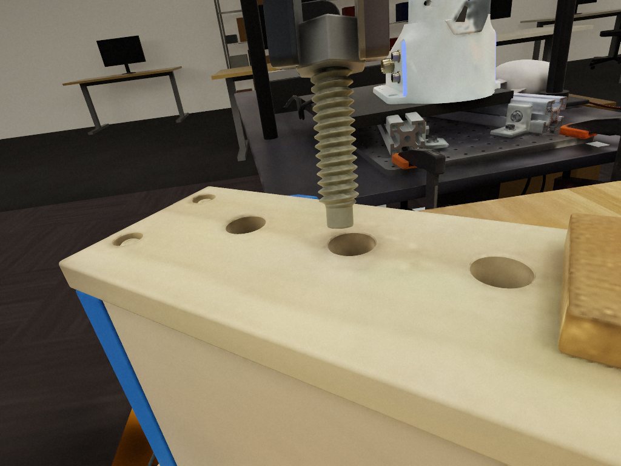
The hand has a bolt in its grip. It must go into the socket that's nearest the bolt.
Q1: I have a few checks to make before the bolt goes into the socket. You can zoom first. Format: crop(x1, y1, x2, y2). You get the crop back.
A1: crop(230, 40, 500, 310)
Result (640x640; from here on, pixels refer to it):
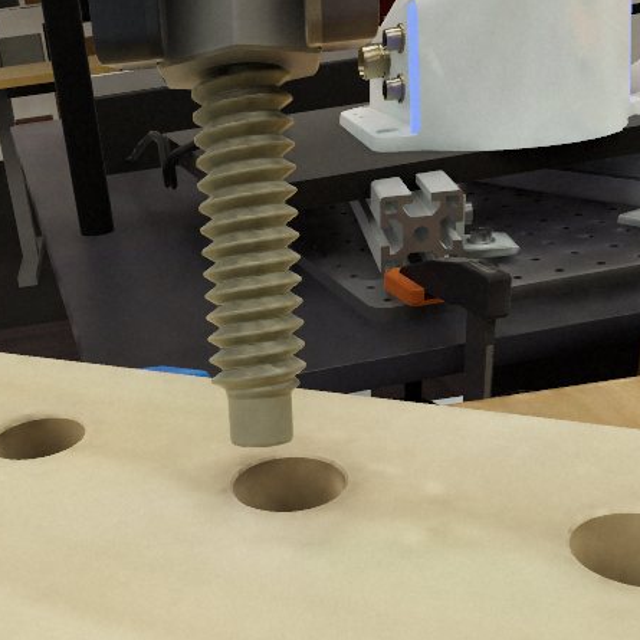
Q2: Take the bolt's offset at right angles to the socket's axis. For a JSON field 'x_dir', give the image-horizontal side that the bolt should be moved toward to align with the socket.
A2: right
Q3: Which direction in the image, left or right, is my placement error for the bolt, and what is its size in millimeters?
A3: Left, 3 mm
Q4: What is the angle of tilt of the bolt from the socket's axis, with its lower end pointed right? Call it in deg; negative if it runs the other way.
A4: -1
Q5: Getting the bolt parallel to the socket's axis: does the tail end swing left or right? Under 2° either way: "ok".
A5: ok
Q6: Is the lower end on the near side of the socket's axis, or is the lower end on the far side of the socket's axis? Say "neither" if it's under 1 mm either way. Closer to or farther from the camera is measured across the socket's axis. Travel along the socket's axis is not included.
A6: Near side
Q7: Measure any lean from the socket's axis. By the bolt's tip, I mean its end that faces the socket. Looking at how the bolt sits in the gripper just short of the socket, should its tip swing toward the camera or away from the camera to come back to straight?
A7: Its tip should swing 17° away from the camera.
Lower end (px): [262, 443]
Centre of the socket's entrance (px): [288, 481]
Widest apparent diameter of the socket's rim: 113 px
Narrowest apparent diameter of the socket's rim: 55 px
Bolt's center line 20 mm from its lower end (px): [251, 268]
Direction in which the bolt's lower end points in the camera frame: [0.07, 0.98, 0.17]
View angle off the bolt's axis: 81°
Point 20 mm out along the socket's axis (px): [276, 328]
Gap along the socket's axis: 8 mm
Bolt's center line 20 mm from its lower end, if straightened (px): [247, 276]
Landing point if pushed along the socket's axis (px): [267, 499]
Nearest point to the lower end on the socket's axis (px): [284, 426]
